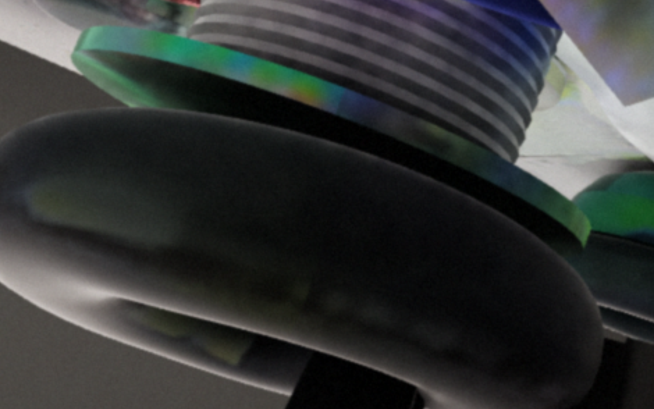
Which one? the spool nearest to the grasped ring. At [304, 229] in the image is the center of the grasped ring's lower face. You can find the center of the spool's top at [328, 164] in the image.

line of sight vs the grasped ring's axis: 77°
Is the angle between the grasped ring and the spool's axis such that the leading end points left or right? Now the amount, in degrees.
left, 4°
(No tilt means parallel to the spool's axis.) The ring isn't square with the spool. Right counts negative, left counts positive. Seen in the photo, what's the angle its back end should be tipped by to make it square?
4°
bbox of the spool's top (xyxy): [74, 49, 581, 256]
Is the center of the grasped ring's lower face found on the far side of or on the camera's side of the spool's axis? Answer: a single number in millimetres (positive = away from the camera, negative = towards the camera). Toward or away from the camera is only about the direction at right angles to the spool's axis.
2.9
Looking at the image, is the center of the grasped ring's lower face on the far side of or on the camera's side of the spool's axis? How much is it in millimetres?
far side, 2.9 mm
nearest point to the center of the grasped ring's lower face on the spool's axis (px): [304, 228]
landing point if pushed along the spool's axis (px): [328, 167]
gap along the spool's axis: 9.5 mm
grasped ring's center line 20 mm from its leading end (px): [262, 367]
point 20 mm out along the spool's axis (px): [277, 299]
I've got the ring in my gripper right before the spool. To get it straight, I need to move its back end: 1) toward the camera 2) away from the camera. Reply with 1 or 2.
2
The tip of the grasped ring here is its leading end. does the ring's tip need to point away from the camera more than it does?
no
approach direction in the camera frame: [0.34, -0.93, 0.11]
